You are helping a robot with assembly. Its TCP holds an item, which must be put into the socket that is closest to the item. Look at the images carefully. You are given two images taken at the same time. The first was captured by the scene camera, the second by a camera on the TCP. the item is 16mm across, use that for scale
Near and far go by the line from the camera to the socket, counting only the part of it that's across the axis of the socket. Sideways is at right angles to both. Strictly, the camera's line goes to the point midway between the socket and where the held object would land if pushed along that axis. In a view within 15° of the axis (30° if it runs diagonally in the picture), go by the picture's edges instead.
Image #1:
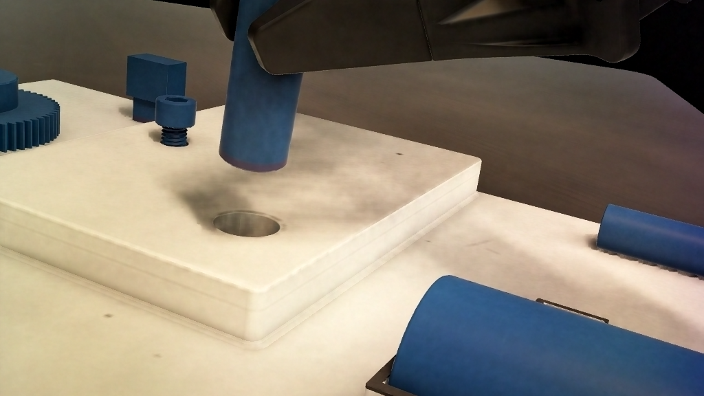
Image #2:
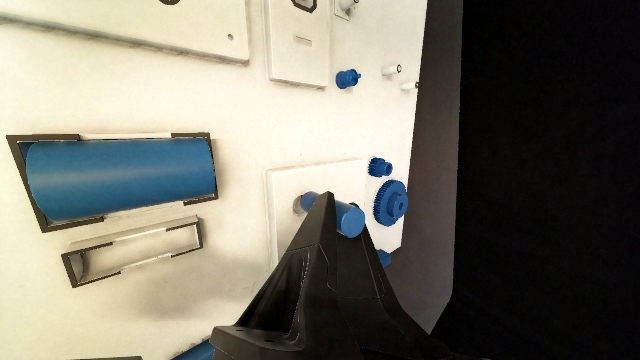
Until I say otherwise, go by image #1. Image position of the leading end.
(252, 157)
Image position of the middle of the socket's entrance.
(246, 223)
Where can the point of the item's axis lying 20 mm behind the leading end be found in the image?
(265, 77)
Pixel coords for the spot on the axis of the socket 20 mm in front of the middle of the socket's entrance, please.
(253, 148)
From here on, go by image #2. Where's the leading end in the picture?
(310, 202)
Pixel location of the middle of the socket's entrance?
(301, 204)
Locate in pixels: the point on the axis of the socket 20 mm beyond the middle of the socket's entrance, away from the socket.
(316, 212)
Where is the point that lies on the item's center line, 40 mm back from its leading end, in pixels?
(343, 217)
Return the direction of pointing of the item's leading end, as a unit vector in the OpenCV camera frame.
[-0.50, -0.12, 0.85]
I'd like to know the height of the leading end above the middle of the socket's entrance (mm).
21 mm
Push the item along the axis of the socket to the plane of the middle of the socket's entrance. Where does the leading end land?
(294, 194)
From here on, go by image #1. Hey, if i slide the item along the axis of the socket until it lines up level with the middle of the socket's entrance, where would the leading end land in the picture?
(245, 242)
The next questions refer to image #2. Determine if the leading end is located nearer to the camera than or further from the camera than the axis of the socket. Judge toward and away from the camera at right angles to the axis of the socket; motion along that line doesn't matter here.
nearer
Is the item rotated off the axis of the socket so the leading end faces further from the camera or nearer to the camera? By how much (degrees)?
further, 9°
